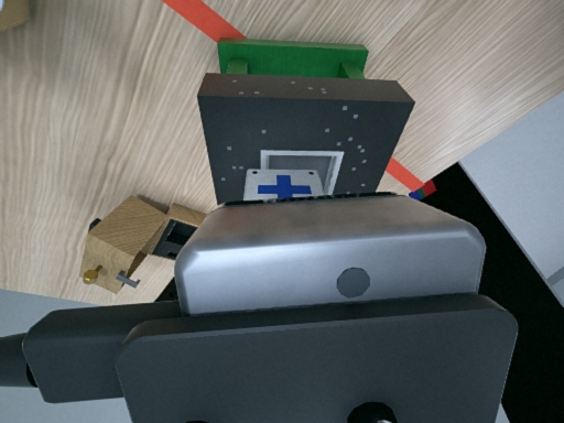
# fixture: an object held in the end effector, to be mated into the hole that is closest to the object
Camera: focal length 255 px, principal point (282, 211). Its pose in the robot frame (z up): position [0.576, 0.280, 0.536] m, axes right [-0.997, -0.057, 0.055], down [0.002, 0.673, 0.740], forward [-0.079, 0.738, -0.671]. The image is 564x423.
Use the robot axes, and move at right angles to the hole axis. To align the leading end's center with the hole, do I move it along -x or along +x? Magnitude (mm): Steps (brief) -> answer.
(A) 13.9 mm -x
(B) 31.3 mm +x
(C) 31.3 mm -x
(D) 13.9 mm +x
Move right ≈ 13.8 mm, along [-0.99, -0.16, 0.00]
Move farther from the camera ≈ 1.3 mm, along [-0.16, 0.99, 0.00]
x: 13.8 × -0.99 + 1.3 × -0.16 = -13.9 mm
Answer: A
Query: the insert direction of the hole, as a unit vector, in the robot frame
[0.00, 0.00, -1.00]
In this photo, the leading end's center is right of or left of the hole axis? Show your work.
Leading end at (281, 196), hole at (298, 182)
Gap along the axis ≈ 14.5 mm
Pushed straight in, it lands at (280, 183)
Its miss has a component of 17.9 px left
Scale that way ≈ 1.3 px/mm
Offset = 17.9 / 1.3 = 13.8 mm
Answer: left
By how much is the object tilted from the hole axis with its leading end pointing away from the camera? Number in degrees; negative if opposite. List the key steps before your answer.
If it were straight, the object would be seen about 45° from end-on
It's seen about 38° from end-on
Its back end leans 45 - 38 = 7° closer to the camera, so its leading end points farther from the camera
Answer: 7
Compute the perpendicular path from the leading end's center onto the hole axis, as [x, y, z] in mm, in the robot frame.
[-13.9, -0.9, 0.0]
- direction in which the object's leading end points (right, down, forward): [-0.04, -0.66, 0.75]
